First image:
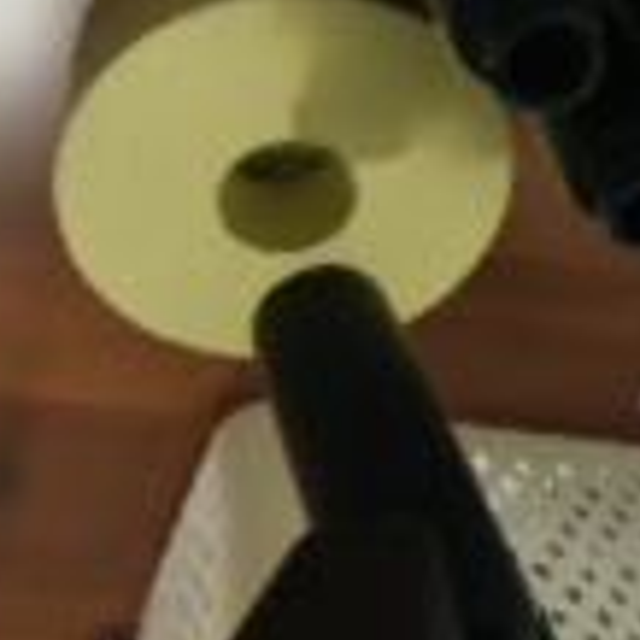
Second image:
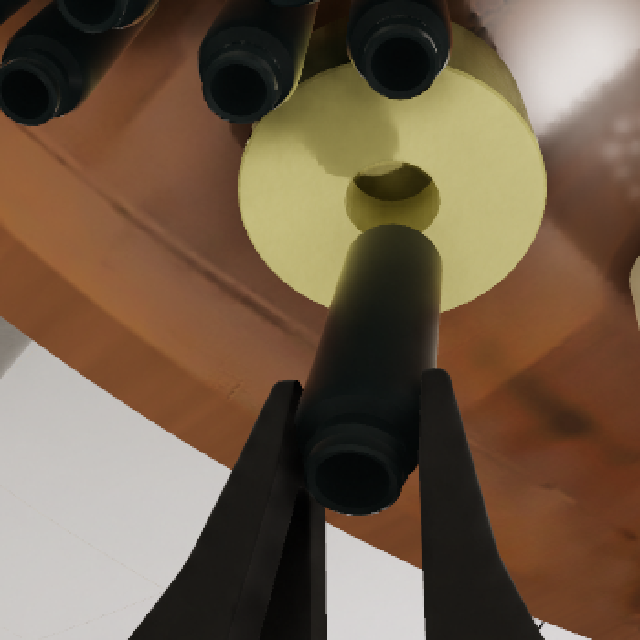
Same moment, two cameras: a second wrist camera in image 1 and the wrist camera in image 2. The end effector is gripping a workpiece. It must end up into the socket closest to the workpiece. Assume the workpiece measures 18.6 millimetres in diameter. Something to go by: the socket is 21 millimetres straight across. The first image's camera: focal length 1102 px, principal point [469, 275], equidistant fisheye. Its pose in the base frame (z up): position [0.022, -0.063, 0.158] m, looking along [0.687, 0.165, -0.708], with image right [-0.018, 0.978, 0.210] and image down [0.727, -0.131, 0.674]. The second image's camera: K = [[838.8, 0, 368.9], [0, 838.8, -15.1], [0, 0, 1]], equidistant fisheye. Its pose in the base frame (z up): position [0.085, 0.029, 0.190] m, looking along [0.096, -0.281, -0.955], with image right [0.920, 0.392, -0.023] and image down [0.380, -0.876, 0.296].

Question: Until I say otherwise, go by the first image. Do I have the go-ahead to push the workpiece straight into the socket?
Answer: Not yet. Tilt the workpiece's back end 7 degrees left and 8 degrees away from the camera, pivoting on its leading end. Move the workpiece 2 mm left. Then push it straight in.
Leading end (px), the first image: [319, 322]
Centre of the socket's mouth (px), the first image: [287, 199]
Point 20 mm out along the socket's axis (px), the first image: [300, 292]
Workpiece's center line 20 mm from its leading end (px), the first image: [358, 421]
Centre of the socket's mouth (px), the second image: [392, 202]
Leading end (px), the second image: [393, 266]
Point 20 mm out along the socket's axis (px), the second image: [392, 254]
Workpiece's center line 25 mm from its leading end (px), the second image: [381, 332]
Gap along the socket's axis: 27 mm
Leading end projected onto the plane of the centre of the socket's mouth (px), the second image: [393, 194]
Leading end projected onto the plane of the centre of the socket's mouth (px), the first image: [299, 194]

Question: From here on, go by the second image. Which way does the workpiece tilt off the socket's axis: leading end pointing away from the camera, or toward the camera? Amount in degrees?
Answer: Away, 10 degrees

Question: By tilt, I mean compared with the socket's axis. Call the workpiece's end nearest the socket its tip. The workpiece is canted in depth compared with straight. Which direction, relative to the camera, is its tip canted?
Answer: Away from the camera
